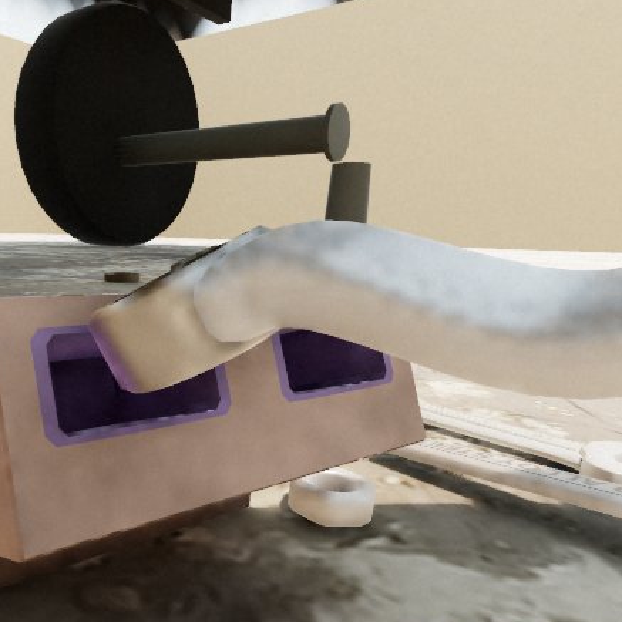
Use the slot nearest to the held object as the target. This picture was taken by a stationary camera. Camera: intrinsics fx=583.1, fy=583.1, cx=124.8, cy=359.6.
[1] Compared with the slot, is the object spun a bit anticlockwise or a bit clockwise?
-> anticlockwise
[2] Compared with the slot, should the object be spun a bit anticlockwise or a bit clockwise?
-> clockwise
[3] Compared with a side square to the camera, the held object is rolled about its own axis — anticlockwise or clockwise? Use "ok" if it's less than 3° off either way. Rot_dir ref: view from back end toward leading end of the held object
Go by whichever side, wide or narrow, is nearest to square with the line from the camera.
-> Anticlockwise
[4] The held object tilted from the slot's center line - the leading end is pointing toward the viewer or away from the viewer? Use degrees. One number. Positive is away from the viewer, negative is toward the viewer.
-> 0
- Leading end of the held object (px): x=138, y=330
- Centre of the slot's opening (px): x=140, y=375
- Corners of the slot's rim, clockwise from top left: x=44, y=334, x=206, y=322, x=222, y=409, x=60, y=439
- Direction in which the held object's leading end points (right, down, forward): [-0.52, 0.16, 0.84]
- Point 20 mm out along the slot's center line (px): x=236, y=350
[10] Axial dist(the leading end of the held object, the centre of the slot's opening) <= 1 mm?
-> Yes
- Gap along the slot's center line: 0.6 mm
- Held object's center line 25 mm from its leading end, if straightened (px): x=264, y=283
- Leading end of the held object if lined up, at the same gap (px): x=143, y=374
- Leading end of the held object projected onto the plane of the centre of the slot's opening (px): x=136, y=331
